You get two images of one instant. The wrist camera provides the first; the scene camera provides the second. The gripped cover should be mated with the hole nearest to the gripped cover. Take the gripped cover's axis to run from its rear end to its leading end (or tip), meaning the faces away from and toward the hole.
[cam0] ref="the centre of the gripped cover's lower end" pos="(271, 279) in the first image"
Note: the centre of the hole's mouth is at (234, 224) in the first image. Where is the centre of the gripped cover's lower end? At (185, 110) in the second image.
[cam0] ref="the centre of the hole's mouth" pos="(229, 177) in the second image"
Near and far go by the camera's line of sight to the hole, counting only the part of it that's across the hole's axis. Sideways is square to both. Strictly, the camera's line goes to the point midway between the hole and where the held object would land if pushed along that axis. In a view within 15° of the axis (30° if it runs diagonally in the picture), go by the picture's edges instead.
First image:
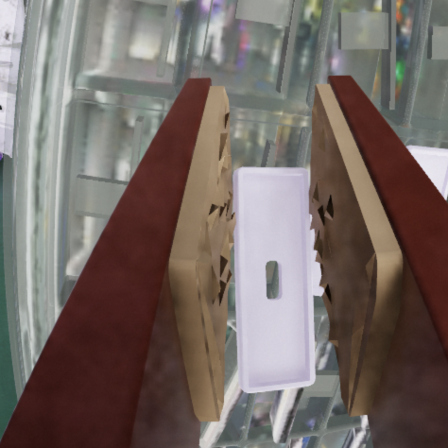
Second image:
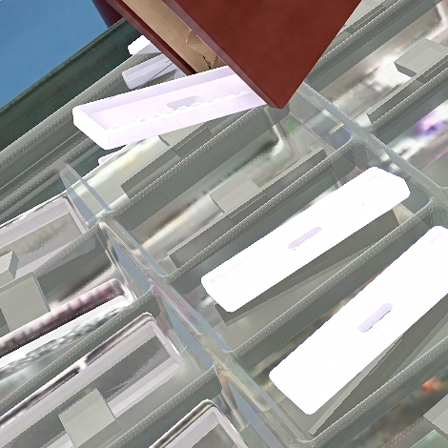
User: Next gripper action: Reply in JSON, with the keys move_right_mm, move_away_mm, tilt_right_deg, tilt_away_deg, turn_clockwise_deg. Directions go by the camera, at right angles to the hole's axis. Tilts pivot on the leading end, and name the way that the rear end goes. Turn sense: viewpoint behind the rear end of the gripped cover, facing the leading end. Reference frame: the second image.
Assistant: {"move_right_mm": 1.0, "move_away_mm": 1.8, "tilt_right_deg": -24, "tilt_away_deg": -9, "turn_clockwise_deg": 4}
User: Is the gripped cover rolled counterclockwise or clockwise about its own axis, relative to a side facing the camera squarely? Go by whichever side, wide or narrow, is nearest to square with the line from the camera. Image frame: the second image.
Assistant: counterclockwise
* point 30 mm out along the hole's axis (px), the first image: (287, 310)
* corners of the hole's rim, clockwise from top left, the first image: (194, 115), (303, 127), (268, 311), (170, 312)
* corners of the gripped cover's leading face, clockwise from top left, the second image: (71, 125), (257, 73), (295, 96), (104, 152)
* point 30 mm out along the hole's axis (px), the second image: (160, 53)
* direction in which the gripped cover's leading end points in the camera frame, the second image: [0.04, 0.84, 0.54]
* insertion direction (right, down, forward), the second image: [0.39, 0.61, 0.69]
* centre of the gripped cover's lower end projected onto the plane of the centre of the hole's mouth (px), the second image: (227, 185)
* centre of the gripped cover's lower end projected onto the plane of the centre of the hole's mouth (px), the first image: (240, 231)
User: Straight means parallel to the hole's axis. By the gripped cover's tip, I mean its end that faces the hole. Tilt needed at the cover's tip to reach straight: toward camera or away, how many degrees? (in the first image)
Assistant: Toward, 23.0°
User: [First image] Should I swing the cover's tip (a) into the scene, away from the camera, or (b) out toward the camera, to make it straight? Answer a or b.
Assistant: b
